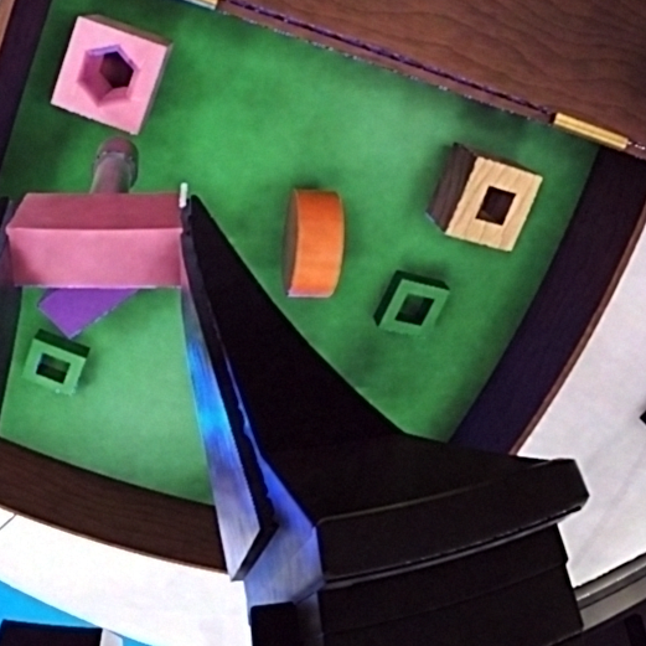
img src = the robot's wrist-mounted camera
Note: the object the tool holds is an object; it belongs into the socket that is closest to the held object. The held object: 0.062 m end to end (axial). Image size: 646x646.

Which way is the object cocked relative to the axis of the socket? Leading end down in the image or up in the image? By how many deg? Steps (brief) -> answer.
Leading end at (118, 156)
50 mm back along its center line: (101, 231)
If it were straight, that would be at (73, 223)
The difference has a component of 7.3 px down in the image
At about 4.86 px/mm, that's 7.3 / 4.86 = 1.5 mm
Its rear end leans asin(1.5 / 50) = 2° that way, so its leading end points up in the image
Answer: up, 2 degrees
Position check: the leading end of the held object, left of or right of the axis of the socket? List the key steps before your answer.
Leading end at (118, 156), socket at (107, 76)
Gap along the axis ≈ 7.4 mm
Pushed straight in, it lands at (122, 149)
Its miss has a component of 14.3 px right
Scale that way ≈ 3.56 px/mm
Offset = 14.3 / 3.56 = 4.0 mm
Answer: right
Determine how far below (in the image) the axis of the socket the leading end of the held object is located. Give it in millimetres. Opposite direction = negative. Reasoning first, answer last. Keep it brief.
Leading end at (118, 156), socket at (107, 76)
Gap along the axis ≈ 7.4 mm
Pushed straight in, it lands at (122, 149)
Its miss has a component of 73.2 px down in the image
Scale that way ≈ 3.53 px/mm
Offset = 73.2 / 3.53 = 20.7 mm
Answer: 20.7
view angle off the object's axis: 17 degrees
